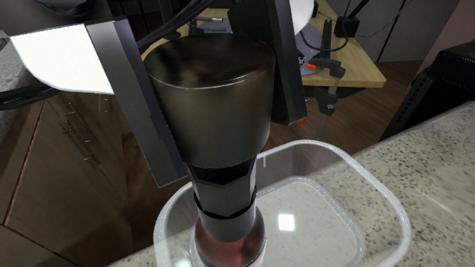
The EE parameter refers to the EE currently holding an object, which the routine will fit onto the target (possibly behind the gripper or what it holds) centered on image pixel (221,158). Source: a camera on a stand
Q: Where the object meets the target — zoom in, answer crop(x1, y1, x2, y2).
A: crop(90, 30, 320, 260)
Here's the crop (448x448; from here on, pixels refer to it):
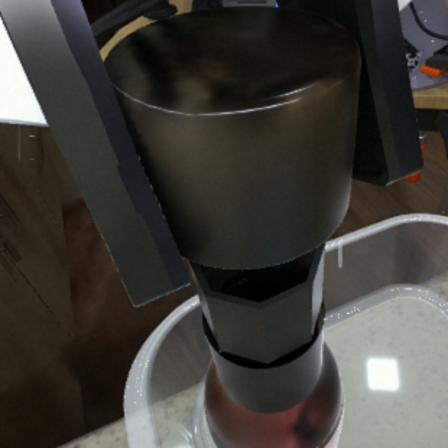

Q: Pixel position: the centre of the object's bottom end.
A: (250, 192)

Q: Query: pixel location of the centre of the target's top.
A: (256, 249)

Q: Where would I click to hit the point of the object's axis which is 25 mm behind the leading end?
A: (230, 48)

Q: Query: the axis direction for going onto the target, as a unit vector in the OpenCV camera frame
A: [0.02, 0.73, 0.69]

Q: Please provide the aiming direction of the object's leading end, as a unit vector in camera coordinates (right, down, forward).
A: [0.04, 0.74, 0.67]

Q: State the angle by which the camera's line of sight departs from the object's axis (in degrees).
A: 50 degrees

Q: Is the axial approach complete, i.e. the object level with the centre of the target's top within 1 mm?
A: No

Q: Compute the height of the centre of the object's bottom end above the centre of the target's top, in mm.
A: 19.2 mm

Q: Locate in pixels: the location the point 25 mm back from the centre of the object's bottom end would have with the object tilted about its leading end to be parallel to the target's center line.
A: (233, 49)

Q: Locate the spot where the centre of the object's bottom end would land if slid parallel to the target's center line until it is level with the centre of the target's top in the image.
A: (258, 261)

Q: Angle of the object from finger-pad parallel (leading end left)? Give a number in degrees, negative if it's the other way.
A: 1

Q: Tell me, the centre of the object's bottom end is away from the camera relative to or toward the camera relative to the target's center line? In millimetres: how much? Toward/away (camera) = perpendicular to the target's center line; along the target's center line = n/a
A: Toward, 3.3 mm

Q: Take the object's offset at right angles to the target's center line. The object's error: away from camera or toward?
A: Toward the camera.
